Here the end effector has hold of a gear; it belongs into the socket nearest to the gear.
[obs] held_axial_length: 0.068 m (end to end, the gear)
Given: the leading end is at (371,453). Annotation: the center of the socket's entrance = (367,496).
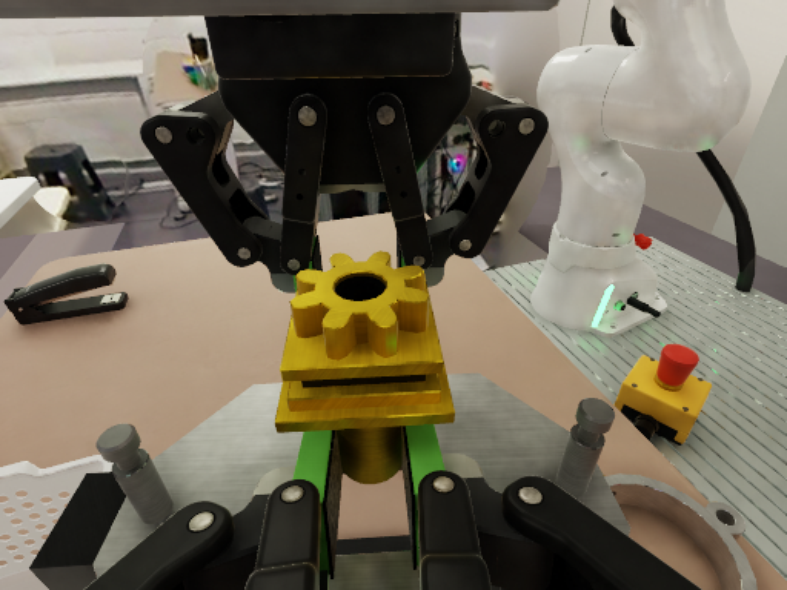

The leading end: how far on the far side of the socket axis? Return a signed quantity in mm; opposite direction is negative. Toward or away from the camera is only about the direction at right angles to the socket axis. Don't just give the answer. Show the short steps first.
Leading end at (371,453), socket at (367,496)
Gap along the axis ≈ 13.3 mm
Pushed straight in, it lands at (373,477)
Its miss has a component of 17.3 px further from the camera
Scale that way ≈ 2.68 px/mm
Offset = 17.3 / 2.68 = 6.5 mm
=> 6.5

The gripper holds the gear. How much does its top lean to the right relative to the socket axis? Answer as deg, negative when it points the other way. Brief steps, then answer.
Leading end at (371,453)
50 mm back along its center line: (364,341)
If it were straight, that would be at (363,335)
The difference has a component of 0.4 px to the right
At about 3.77 px/mm, that's 0.4 / 3.77 = 0.1 mm
Its top leans asin(0.1 / 50) = 0° that way
=> 0

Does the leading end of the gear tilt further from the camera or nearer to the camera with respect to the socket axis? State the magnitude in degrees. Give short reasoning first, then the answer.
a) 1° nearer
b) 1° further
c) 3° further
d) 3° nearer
Leading end at (371,453)
50 mm back along its center line: (364,341)
If it were straight, that would be at (363,335)
The difference has a component of 5.2 px nearer to the camera
At about 2.36 px/mm, that's 5.2 / 2.36 = 2.2 mm
Its top leans asin(2.2 / 50) = 3° that way, so its leading end points further from the camera
=> c

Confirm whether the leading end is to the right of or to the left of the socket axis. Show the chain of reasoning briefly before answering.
Leading end at (371,453), socket at (367,496)
Gap along the axis ≈ 13.3 mm
Pushed straight in, it lands at (373,477)
Its miss has a component of 7.4 px to the right
Scale that way ≈ 2.94 px/mm
Offset = 7.4 / 2.94 = 2.5 mm
=> Right

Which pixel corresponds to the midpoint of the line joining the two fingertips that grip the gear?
(370,424)

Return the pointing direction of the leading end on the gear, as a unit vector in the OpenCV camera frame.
[0.01, 0.81, 0.58]

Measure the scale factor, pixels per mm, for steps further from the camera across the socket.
2.8
